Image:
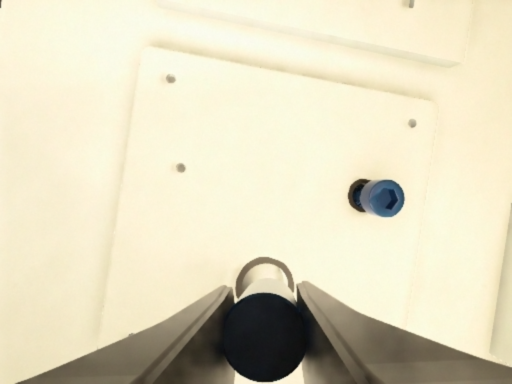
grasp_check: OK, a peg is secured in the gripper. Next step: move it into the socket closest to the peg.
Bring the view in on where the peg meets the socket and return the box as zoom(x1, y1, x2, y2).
zoom(170, 174, 380, 384)
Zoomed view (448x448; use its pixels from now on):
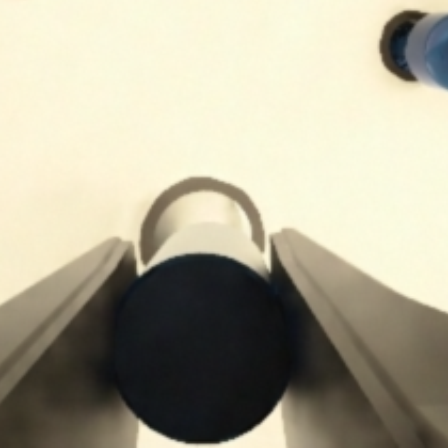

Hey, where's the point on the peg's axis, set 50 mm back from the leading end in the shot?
(200, 348)

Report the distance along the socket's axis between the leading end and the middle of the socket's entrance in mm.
31.8 mm

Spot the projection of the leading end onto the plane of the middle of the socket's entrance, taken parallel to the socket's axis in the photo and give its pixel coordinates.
(173, 229)

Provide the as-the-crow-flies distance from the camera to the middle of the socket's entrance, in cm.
16.9 cm

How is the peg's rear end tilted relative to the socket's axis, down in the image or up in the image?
Up

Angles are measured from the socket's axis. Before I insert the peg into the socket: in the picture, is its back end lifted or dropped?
Lifted

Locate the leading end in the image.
(209, 281)

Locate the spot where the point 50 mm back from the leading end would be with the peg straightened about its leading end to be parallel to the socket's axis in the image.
(321, 439)

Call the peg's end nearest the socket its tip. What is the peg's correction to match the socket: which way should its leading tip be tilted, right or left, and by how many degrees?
Left, 12 degrees

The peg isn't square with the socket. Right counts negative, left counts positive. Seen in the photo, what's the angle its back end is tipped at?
12°

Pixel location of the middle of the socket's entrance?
(203, 241)

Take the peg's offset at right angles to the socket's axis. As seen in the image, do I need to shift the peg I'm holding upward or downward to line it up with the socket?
downward

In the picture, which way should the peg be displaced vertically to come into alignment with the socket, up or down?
Down

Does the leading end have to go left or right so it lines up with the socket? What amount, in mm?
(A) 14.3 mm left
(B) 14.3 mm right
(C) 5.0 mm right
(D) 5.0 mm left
C
